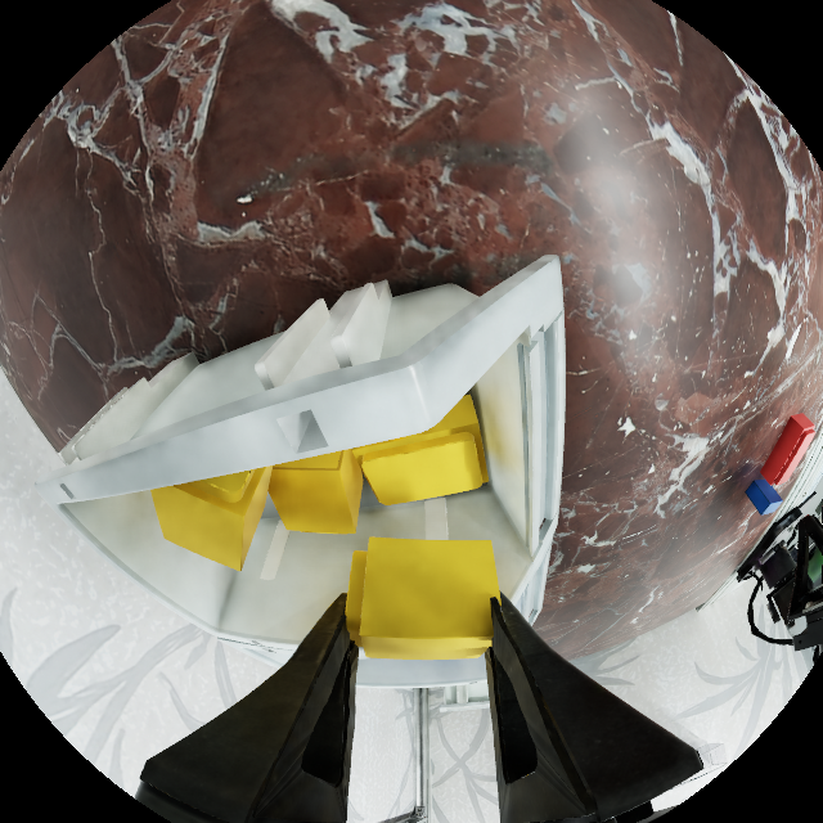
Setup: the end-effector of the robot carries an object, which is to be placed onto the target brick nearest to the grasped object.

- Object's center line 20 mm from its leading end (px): [427, 616]
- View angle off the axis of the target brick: 46°
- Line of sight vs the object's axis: 62°
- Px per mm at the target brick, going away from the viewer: 1.8

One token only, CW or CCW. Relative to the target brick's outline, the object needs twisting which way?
CCW

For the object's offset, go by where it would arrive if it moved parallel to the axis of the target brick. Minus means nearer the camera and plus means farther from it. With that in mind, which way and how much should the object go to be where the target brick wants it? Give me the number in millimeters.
-13 mm
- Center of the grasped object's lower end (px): [426, 562]

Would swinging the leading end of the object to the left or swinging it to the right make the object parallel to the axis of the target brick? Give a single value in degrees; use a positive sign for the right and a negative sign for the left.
-1
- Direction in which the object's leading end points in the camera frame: [0.01, -0.59, 0.81]

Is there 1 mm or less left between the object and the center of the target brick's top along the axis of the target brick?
No

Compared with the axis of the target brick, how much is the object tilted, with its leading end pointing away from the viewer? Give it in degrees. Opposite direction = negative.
-1

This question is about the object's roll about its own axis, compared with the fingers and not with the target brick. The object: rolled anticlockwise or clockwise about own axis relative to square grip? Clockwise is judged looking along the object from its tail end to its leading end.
Clockwise
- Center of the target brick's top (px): [424, 476]
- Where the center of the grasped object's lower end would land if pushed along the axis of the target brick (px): [423, 498]
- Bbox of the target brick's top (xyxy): [357, 437, 484, 507]
